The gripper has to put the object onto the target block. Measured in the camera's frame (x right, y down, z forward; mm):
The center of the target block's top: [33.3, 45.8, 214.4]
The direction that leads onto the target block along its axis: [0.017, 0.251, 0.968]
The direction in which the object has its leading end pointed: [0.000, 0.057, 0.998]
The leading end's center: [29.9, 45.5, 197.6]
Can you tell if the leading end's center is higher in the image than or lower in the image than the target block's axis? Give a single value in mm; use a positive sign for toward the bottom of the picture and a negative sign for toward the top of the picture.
3.9
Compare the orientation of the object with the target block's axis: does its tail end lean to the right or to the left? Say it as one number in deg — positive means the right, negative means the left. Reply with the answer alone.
0.9
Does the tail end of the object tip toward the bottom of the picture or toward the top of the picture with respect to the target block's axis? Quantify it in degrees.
Down, 11.3 degrees
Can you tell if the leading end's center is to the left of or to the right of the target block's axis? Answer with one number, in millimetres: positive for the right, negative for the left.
-3.2
